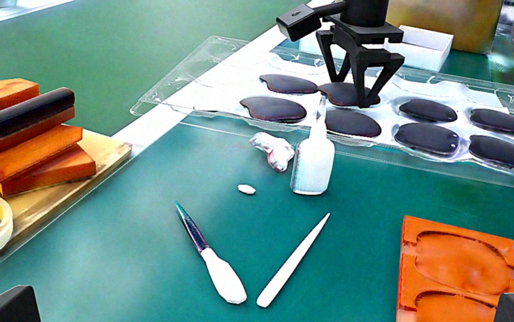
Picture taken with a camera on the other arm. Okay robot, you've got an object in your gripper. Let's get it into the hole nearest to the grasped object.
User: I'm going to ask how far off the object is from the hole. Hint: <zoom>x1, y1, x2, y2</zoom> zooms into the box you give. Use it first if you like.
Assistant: <zoom>270, 40, 410, 180</zoom>
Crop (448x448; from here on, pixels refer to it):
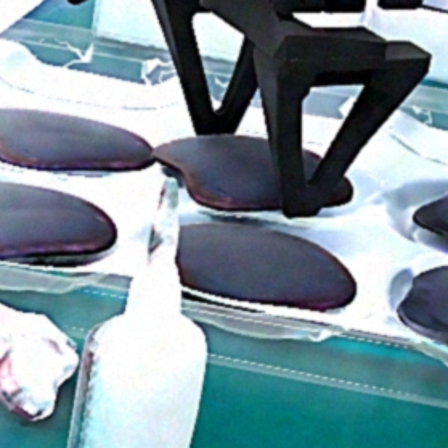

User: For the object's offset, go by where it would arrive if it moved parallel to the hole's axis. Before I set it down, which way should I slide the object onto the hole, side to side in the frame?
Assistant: Right

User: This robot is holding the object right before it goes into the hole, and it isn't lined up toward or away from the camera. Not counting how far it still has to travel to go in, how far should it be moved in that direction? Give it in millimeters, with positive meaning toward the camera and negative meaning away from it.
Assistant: -24.1 mm

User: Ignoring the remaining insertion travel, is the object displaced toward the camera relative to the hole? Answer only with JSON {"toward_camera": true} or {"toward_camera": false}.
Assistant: {"toward_camera": true}

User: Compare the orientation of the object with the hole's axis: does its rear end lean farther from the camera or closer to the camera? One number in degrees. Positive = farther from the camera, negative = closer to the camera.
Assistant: -1

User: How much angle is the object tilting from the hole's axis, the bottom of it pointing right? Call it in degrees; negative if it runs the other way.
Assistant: 1

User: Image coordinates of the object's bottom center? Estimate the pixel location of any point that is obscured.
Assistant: (250, 177)

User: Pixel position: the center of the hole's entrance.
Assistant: (276, 174)

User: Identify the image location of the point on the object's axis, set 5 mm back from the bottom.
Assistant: (251, 166)

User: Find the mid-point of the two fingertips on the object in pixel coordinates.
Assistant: (254, 180)

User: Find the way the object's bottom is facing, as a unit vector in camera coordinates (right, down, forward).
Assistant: [-0.08, 0.87, 0.48]

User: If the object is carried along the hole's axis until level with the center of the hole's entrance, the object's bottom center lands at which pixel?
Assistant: (247, 189)
